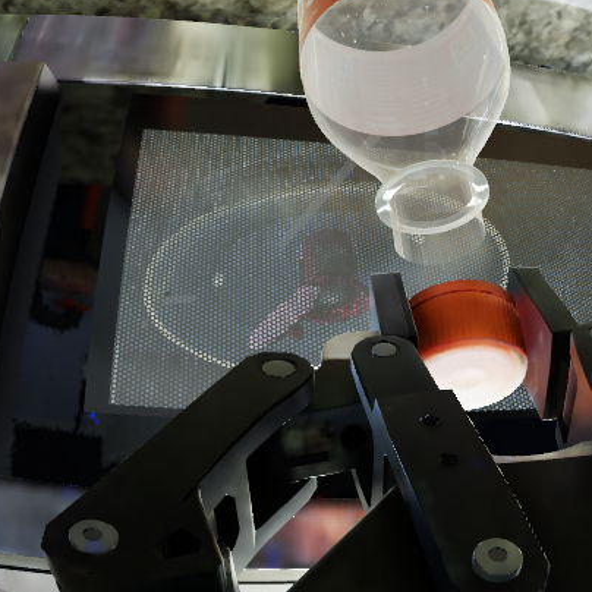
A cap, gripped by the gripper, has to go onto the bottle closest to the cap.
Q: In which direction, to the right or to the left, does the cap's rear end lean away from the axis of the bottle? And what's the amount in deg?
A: Left, 1°

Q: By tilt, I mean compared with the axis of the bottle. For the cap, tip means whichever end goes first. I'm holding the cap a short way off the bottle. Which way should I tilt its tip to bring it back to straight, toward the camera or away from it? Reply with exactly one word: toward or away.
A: toward

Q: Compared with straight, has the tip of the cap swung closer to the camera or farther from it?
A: farther

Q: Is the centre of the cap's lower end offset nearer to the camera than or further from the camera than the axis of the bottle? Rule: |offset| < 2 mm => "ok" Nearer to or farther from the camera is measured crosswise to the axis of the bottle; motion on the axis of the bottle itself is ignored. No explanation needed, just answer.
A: Nearer

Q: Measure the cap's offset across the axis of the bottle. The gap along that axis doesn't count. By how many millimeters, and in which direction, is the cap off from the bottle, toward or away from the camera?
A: 9.3 mm toward the camera
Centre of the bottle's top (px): [433, 202]
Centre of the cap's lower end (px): [457, 321]
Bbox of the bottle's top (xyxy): [375, 164, 489, 235]
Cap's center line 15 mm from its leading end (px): [465, 372]
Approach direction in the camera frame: [-0.08, -0.80, 0.60]
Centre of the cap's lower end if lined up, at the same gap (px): [458, 337]
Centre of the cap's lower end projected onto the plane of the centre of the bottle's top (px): [430, 181]
